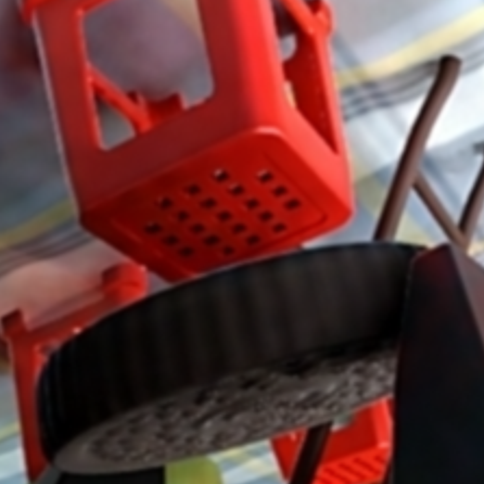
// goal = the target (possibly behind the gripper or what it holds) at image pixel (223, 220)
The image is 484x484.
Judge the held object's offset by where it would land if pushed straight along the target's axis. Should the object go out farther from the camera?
Yes

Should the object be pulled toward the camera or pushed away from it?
pushed

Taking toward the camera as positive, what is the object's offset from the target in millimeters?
6.0 mm

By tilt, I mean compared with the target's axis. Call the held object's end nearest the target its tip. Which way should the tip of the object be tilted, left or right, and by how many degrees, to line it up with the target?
Right, 3 degrees

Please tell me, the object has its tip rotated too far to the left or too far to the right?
Too far to the left.

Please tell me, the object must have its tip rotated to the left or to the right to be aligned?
To the right.

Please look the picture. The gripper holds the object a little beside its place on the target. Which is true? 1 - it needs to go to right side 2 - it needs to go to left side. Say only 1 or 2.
2

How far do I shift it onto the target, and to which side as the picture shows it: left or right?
0.7 mm to the left

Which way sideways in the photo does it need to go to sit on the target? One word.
left

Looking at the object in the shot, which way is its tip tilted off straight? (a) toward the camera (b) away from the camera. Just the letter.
a
